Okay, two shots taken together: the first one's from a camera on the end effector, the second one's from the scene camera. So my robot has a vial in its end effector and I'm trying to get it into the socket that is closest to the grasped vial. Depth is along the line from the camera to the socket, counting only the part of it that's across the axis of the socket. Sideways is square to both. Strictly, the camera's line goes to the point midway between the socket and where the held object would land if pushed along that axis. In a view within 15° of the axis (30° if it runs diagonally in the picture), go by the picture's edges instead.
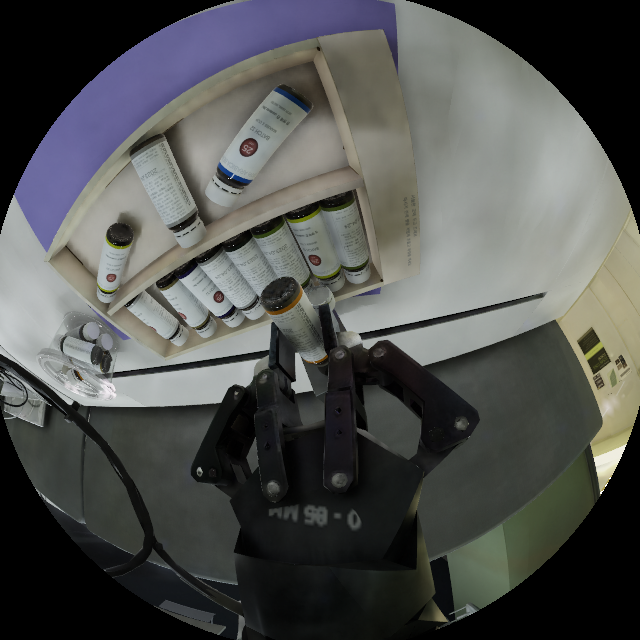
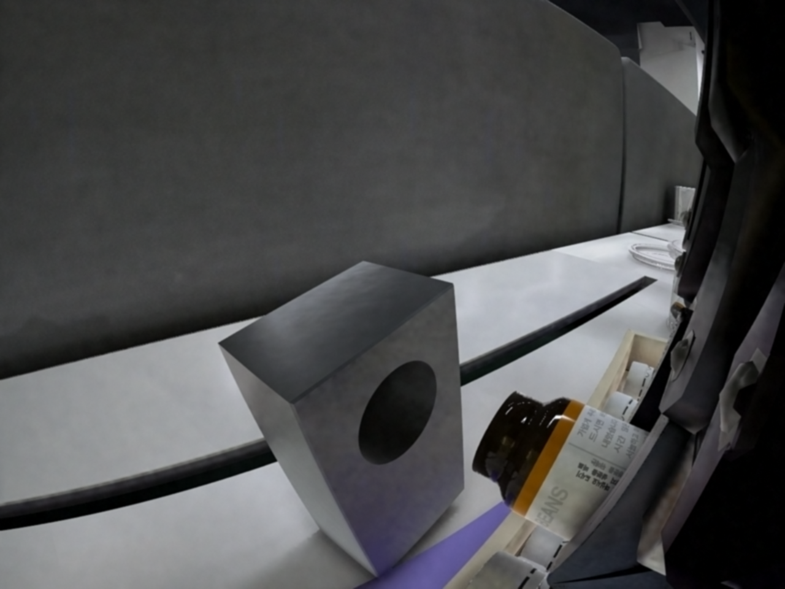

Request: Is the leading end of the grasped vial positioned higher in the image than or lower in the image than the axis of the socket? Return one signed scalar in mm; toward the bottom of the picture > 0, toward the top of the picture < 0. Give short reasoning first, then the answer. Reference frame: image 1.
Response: Leading end at (322, 356), socket at (331, 361)
Gap along the axis ≈ 23.4 mm
Pushed straight in, it lands at (330, 367)
Its miss has a component of 6.5 px toward the bottom of the picture
Scale that way ≈ 1.08 px/mm
Offset = 6.5 / 1.08 = 6.0 mm
Final answer: +6.0
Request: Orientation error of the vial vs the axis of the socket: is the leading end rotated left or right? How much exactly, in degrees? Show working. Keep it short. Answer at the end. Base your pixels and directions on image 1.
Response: Leading end at (322, 356)
50 mm back along its center line: (293, 313)
If it were straight, that would be at (296, 319)
The difference has a component of 4.0 px left
At about 1.6 px/mm, that's 4.0 / 1.6 = 2.5 mm
Its rear end leans asin(2.5 / 50) = 3° that way, so its leading end points right
Final answer: right, 3°
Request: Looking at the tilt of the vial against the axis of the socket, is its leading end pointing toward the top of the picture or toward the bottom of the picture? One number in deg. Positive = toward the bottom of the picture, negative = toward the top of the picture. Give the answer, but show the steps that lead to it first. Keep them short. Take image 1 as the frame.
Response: Leading end at (322, 356)
50 mm back along its center line: (293, 313)
If it were straight, that would be at (296, 319)
The difference has a component of 7.0 px toward the top of the picture
At about 1.38 px/mm, that's 7.0 / 1.38 = 5.1 mm
Its rear end leans asin(5.1 / 50) = 6° that way, so its leading end points toward the bottom of the picture
Final answer: +6
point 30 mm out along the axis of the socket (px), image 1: (321, 344)
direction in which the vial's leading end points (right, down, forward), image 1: [0.35, 0.62, 0.70]
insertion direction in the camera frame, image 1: [0.30, 0.55, 0.78]
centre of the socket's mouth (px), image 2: (401, 414)
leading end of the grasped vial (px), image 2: (497, 431)
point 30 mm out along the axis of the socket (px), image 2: (515, 472)
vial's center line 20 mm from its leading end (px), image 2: (586, 476)
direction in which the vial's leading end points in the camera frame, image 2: [-0.75, -0.32, 0.58]
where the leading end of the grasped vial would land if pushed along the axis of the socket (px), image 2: (408, 390)
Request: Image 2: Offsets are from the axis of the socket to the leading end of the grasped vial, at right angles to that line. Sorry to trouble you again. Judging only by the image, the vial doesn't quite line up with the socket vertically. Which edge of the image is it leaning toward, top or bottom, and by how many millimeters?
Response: Top, 5.8 mm
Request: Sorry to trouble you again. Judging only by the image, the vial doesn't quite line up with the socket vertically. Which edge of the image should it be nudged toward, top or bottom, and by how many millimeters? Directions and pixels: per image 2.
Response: Bottom, 5.8 mm
